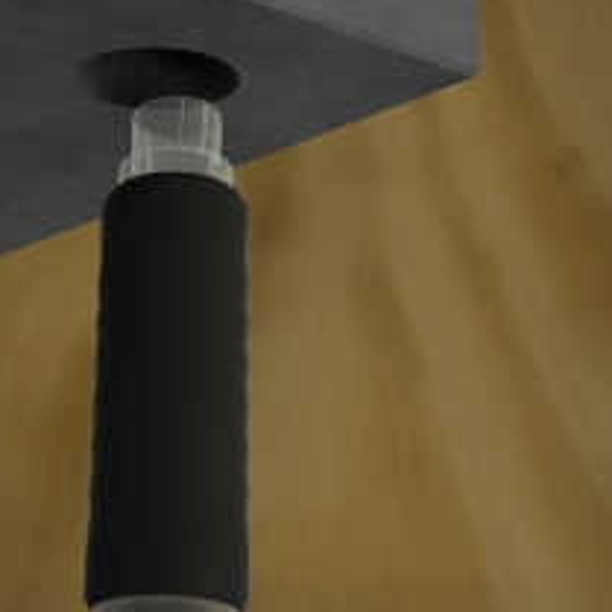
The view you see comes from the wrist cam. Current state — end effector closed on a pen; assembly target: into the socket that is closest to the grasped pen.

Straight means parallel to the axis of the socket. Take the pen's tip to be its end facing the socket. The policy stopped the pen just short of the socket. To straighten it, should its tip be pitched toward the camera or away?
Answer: Its tip should be pitched toward the camera.
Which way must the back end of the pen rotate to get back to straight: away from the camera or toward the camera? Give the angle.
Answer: Away from the camera, 8°
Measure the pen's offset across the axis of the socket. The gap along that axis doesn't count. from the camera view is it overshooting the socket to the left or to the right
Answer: to the right
